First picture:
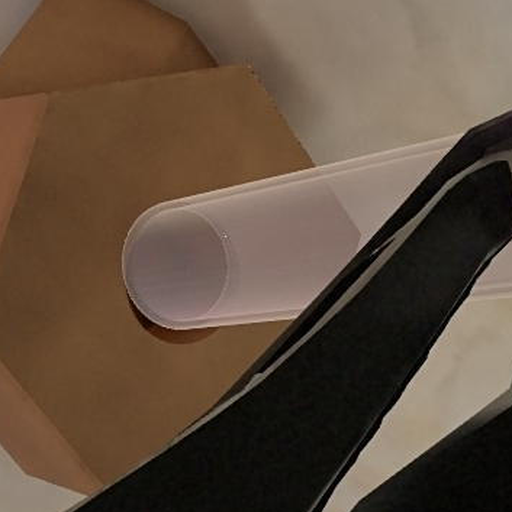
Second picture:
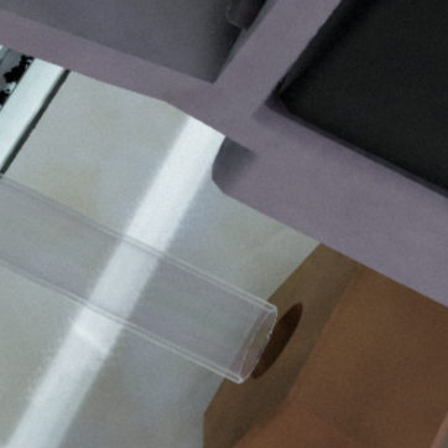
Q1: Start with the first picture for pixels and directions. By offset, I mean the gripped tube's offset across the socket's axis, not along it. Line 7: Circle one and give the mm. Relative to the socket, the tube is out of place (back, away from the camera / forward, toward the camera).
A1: Forward, toward the camera, 2.7 mm
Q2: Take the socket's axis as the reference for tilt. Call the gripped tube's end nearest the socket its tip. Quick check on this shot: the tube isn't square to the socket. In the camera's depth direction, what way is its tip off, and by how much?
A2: Away from the camera, 2°
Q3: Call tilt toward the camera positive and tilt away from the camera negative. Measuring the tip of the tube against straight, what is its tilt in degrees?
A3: -2°
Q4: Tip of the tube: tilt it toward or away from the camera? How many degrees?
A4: Toward, 2°
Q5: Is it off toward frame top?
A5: Yes
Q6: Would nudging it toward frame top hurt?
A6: Yes
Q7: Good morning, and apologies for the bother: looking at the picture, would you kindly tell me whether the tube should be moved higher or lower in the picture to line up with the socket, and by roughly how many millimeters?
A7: Lower, by 1.4 mm
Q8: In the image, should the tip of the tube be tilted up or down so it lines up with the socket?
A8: up
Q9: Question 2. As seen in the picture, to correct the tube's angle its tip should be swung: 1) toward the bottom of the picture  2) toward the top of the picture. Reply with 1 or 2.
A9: 2
